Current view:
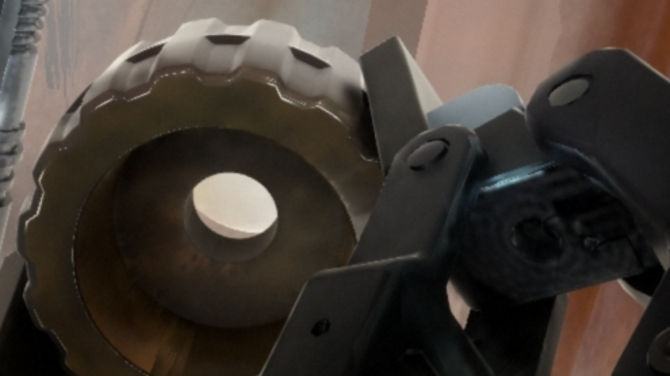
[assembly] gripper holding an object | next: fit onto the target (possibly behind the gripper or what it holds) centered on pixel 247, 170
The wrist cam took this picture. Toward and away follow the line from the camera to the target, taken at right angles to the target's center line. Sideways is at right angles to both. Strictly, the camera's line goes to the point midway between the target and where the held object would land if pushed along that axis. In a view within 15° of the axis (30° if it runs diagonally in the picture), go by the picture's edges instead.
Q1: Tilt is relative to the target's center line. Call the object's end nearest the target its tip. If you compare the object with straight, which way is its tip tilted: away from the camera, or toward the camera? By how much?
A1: Away from the camera, 5 degrees
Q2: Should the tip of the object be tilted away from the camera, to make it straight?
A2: No
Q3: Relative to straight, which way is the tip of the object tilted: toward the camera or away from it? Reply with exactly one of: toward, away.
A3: away
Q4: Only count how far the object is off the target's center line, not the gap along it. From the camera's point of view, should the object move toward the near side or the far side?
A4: Toward the near side.
